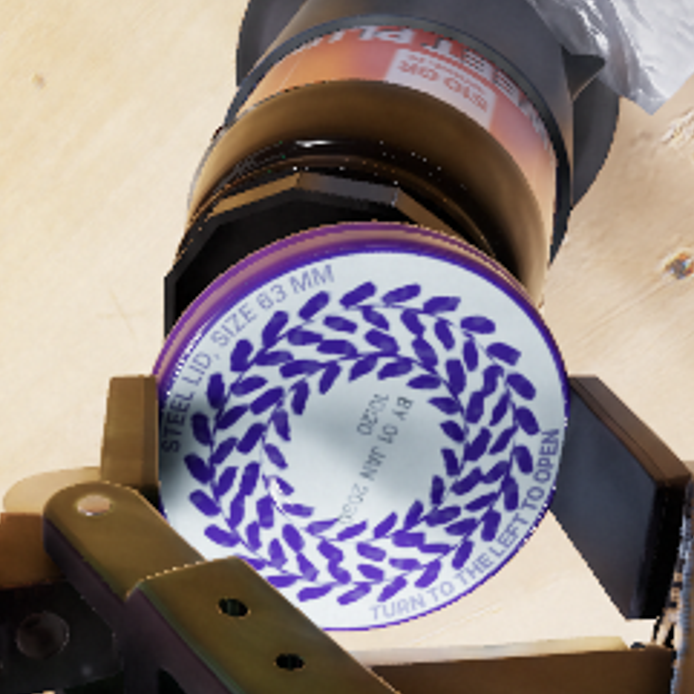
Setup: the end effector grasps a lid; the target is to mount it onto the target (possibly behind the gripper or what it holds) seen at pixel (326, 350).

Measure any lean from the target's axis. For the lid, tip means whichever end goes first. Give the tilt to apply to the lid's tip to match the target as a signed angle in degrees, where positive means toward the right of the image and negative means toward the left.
+17°

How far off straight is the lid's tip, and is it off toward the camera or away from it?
17°, away from the camera

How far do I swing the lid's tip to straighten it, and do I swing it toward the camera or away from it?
17°, toward the camera

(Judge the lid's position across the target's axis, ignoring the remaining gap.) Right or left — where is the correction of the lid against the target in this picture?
Left
